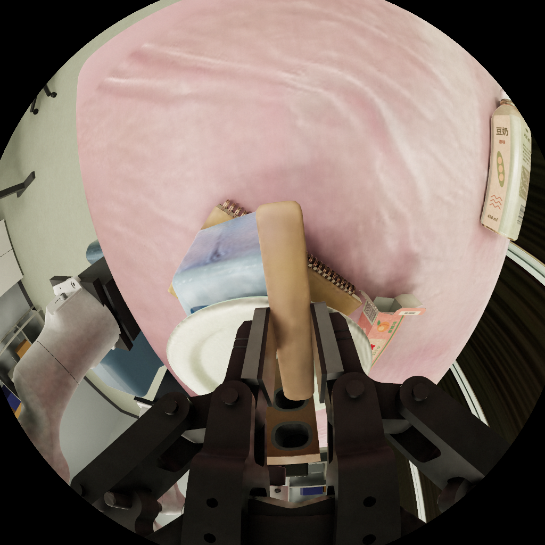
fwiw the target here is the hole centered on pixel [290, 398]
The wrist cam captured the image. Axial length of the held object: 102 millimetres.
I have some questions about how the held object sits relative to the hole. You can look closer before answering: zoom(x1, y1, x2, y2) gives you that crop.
zoom(210, 280, 380, 450)
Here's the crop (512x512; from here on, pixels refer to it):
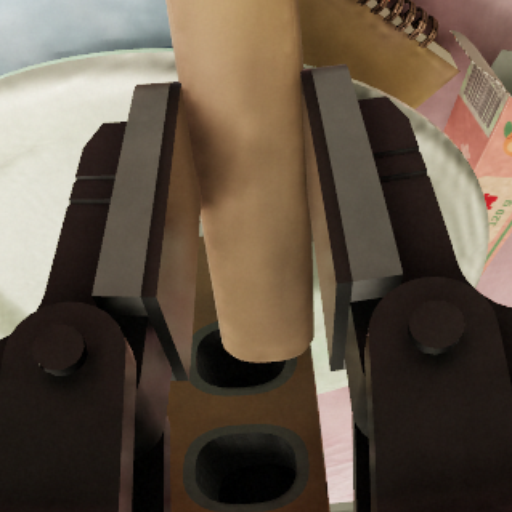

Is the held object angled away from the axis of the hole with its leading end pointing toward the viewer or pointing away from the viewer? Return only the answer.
Toward

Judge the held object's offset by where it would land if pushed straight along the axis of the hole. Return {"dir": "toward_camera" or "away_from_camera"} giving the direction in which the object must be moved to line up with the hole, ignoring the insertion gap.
{"dir": "away_from_camera"}

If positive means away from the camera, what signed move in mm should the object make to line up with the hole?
+10.5 mm

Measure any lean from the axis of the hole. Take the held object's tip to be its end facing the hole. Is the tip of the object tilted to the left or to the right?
The tip is tilted to the left.

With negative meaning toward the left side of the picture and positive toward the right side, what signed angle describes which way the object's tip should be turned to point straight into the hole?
+6°
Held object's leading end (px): (268, 337)
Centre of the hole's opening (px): (240, 355)
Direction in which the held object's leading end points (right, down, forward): [0.13, 0.95, 0.29]
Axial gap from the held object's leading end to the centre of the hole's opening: 25.6 mm
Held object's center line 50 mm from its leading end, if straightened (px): (227, 177)
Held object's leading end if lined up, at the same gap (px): (222, 306)
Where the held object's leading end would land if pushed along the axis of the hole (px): (280, 384)
